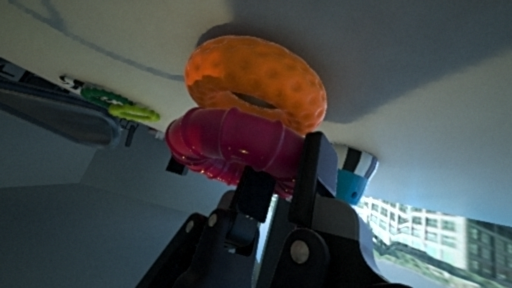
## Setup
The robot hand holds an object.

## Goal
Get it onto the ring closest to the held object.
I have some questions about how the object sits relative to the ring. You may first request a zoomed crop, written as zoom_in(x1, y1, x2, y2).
zoom_in(150, 40, 350, 240)
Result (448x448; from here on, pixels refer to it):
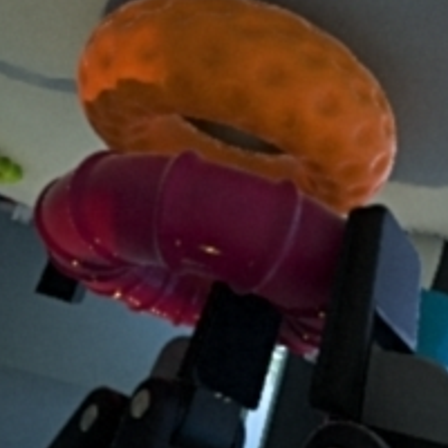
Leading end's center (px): (225, 236)
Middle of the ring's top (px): (221, 177)
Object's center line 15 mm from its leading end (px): (210, 282)

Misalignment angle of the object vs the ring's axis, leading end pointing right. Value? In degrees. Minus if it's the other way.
0

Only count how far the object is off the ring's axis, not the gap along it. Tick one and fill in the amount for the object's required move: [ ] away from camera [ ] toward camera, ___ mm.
Toward camera, 8.2 mm

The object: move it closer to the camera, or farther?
Closer
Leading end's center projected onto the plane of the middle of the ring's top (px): (238, 192)
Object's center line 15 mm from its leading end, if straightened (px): (210, 284)

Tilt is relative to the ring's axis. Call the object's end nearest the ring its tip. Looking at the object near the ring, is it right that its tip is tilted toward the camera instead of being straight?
No
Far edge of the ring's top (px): (214, 210)
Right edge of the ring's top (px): (344, 217)
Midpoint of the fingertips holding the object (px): (318, 240)
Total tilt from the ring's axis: 12 degrees
